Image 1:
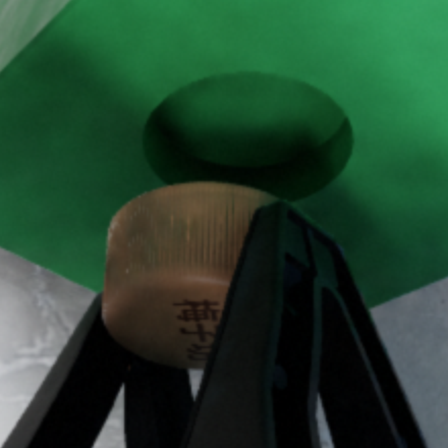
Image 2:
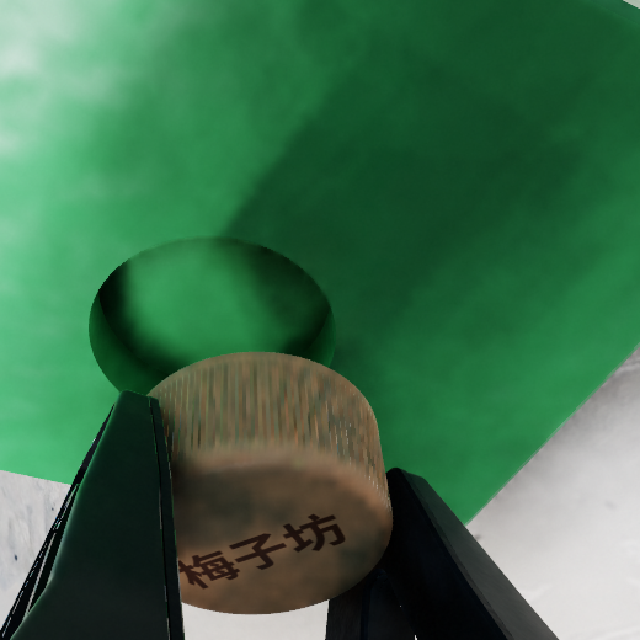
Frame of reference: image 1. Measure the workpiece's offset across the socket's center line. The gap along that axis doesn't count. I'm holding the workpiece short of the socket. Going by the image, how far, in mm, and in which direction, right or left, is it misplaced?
5.1 mm, left
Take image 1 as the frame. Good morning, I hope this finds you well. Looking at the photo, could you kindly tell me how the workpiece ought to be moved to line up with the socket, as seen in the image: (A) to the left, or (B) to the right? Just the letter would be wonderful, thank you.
B
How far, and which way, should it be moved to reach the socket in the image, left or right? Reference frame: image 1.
5.1 mm right
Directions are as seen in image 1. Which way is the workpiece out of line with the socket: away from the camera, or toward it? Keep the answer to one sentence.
It is out of line away from the camera.
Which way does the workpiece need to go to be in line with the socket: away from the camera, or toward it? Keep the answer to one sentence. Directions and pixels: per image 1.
It needs to go toward the camera.
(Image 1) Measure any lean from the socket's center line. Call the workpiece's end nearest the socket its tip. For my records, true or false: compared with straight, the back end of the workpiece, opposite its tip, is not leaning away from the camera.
False
